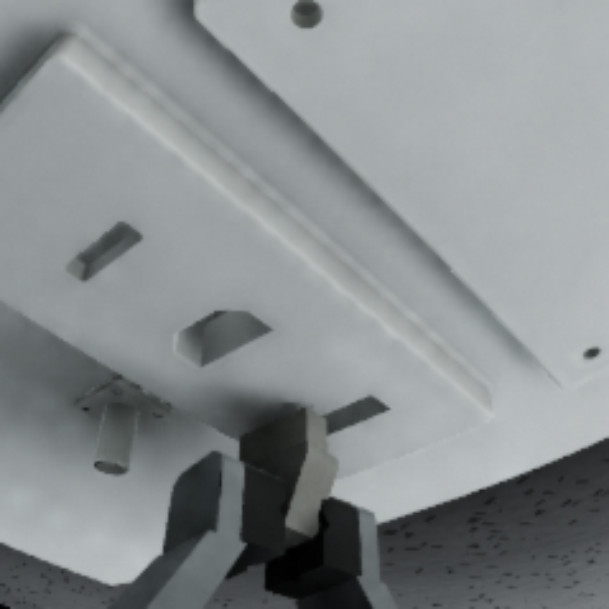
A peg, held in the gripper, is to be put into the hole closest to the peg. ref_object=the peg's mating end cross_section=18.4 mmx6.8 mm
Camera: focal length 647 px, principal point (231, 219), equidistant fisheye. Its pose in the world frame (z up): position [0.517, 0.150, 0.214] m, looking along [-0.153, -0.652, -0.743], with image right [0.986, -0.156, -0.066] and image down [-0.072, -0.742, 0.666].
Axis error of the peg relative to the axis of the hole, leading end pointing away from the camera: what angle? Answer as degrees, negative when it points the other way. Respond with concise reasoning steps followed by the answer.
If it were straight, the peg would be seen about 60° from end-on
It's seen about 57° from end-on
Its tail end leans 60 - 57 = 3° closer to the camera, so its leading end points farther from the camera
So: 3
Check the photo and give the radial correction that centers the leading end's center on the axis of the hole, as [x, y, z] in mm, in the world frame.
[12.8, -0.7, 0.0]
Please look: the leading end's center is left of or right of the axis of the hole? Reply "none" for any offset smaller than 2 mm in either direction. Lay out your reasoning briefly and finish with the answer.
Leading end at (282, 428), hole at (343, 418)
Gap along the axis ≈ 2.1 mm
Pushed straight in, it lands at (282, 419)
Its miss has a component of 60.5 px left
Scale that way ≈ 4.71 px/mm
Offset = 60.5 / 4.71 = 12.8 mm
So: Left
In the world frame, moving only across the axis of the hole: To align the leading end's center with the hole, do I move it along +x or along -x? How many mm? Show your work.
Move right ≈ 12.9 mm, along [1.00, -0.05, 0.00]
Move farther from the camera ≈ 0.0 mm, along [-0.05, -1.00, 0.00]
x: 12.9 × 1.0 + 0.0 × -0.05 = 12.9 mm
So: 12.9 mm +x
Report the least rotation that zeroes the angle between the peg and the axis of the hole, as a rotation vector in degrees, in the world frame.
[3, -1, 0]
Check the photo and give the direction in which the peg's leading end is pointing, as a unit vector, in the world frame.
[-0.01, -0.06, -1.00]
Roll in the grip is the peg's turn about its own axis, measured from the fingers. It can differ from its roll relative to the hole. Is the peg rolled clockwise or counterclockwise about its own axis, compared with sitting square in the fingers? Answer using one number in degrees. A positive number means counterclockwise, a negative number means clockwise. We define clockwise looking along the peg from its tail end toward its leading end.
-12
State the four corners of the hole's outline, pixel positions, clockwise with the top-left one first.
(296, 426), (371, 395), (391, 409), (318, 439)
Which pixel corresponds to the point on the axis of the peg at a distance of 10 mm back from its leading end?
(281, 469)
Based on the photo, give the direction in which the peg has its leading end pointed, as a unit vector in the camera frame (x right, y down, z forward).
[0.07, -0.62, 0.78]
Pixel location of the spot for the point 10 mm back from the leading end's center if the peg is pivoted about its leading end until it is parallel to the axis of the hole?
(281, 470)
